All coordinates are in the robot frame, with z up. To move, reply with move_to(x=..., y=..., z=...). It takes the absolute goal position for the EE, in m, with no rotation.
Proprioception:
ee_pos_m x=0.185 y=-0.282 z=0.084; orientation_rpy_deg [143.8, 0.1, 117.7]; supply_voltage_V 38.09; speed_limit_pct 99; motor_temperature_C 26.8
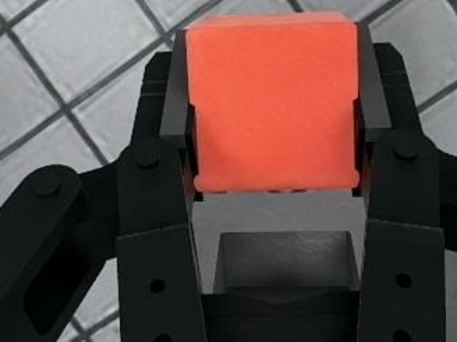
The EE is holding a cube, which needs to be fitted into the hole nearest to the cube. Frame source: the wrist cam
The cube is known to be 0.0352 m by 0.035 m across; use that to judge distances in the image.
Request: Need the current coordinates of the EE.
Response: x=0.185 y=-0.282 z=0.084
